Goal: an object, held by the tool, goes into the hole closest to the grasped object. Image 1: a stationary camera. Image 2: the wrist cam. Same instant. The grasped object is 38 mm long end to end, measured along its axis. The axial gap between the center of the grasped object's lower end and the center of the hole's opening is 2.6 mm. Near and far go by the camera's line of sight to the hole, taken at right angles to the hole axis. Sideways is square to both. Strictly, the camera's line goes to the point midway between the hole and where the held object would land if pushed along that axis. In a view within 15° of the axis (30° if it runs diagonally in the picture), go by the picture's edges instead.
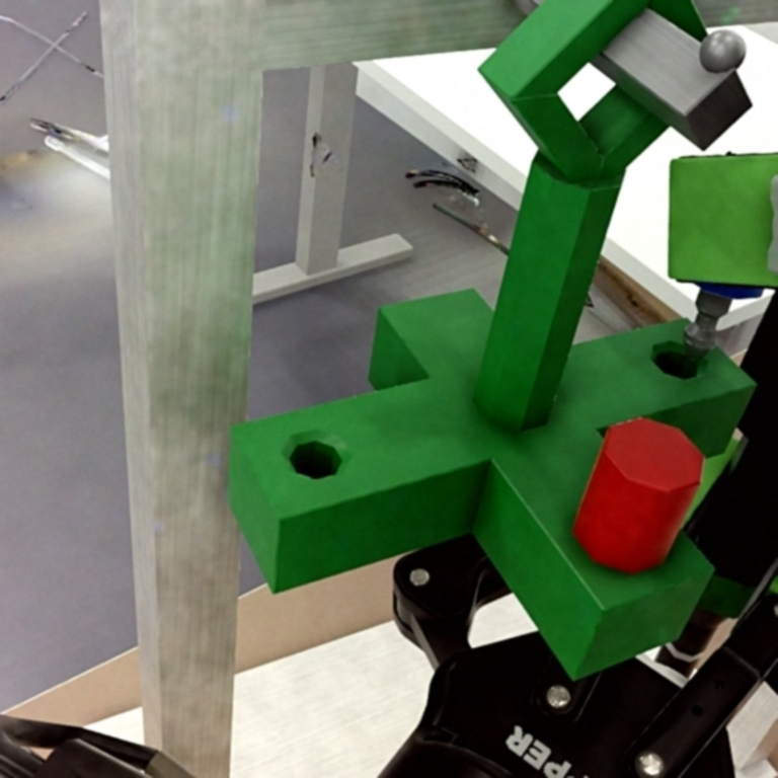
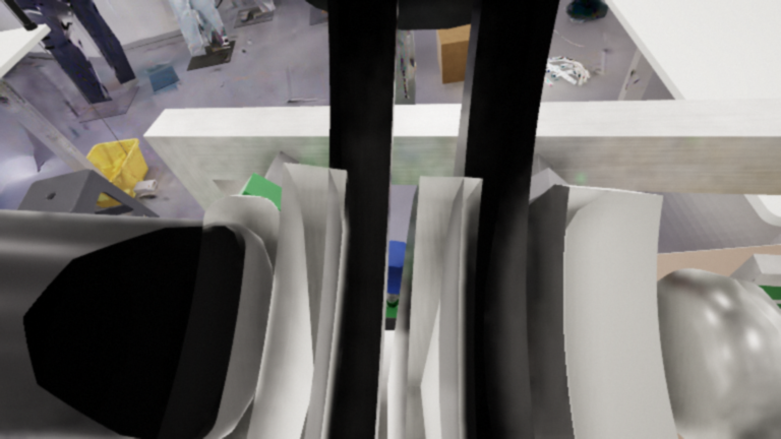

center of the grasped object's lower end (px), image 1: (693, 357)
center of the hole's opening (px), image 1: (678, 360)
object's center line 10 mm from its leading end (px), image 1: (708, 314)
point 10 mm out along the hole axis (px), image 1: (693, 323)
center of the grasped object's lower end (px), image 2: (391, 300)
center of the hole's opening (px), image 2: (391, 298)
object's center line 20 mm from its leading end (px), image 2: (393, 277)
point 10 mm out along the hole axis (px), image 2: (389, 289)
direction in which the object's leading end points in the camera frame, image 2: [-0.04, 0.72, 0.70]
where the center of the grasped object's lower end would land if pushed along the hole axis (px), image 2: (392, 302)
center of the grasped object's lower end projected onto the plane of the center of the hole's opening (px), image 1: (689, 366)
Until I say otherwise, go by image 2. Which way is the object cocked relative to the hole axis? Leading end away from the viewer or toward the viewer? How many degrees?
toward, 4.9 degrees
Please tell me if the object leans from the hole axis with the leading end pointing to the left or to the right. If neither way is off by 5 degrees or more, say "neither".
left
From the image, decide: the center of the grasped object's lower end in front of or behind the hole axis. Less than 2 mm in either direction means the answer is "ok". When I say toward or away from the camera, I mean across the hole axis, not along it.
in front
